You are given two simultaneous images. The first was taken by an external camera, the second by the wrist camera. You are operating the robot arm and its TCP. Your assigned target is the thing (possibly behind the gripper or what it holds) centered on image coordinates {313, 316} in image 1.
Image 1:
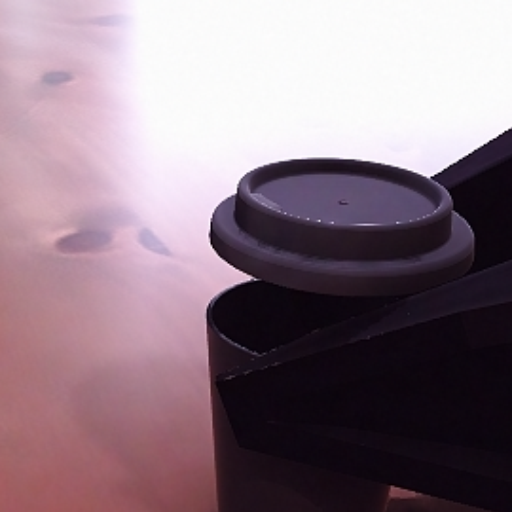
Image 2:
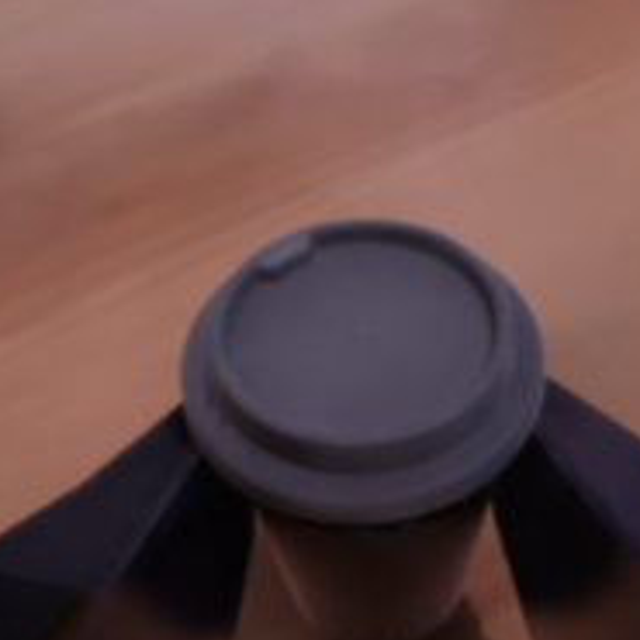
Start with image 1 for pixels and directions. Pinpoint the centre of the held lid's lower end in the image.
[339, 243]
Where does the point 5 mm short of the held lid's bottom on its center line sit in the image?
[342, 210]
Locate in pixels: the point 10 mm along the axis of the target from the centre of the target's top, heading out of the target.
[317, 251]
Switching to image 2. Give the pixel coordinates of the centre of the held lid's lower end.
[362, 372]
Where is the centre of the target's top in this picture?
[368, 415]
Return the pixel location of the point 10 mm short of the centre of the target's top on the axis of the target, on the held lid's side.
[364, 358]
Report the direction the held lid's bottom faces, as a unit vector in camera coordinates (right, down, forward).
[0.08, 0.81, 0.58]
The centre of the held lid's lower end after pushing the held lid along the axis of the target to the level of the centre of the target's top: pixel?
[367, 438]
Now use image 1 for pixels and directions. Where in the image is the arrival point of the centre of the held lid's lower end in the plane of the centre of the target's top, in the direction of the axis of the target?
[334, 319]
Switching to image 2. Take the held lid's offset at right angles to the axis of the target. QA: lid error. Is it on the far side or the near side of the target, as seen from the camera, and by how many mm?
Near side, 3.1 mm
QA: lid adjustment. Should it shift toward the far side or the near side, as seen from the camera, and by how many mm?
Far side, 3.1 mm
